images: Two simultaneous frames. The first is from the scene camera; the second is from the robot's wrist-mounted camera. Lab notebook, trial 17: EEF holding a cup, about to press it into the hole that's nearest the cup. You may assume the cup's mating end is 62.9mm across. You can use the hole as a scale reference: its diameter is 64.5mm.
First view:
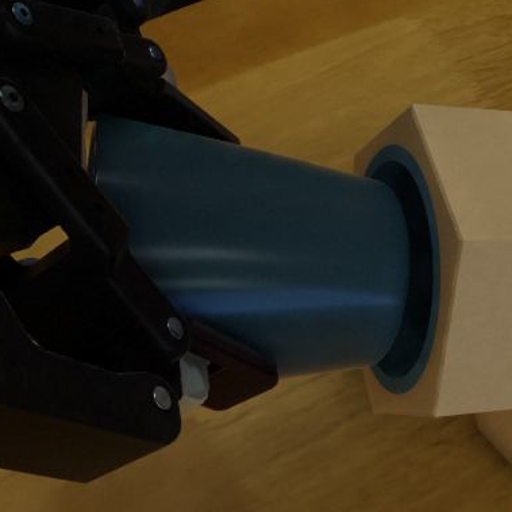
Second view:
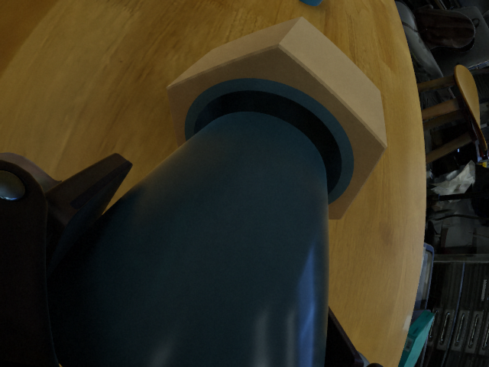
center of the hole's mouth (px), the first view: (389, 269)
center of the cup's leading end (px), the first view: (372, 274)
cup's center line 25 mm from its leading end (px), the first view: (291, 269)
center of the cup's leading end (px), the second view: (258, 170)
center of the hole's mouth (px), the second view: (263, 159)
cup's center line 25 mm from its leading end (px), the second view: (237, 216)
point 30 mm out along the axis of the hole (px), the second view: (236, 218)
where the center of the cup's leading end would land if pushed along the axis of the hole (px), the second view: (262, 161)
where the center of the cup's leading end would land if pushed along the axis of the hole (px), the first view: (388, 273)

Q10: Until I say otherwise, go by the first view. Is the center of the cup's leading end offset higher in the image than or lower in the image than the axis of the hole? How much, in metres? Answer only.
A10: lower, 0.0012 m

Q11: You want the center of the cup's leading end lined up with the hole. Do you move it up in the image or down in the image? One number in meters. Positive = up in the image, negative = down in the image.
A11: 0.0012

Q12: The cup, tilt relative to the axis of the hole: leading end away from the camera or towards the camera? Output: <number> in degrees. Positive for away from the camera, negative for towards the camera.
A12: 3

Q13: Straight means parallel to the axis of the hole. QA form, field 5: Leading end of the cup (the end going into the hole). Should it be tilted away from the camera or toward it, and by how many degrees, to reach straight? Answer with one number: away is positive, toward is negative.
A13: -3°

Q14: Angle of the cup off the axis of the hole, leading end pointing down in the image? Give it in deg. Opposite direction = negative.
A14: 5

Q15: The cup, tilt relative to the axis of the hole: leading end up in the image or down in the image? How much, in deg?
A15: down, 5 degrees

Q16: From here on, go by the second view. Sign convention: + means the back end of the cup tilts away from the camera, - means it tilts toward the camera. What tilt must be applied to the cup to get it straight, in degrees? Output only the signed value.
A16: +6

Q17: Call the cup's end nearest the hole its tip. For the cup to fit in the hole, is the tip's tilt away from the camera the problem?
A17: Yes
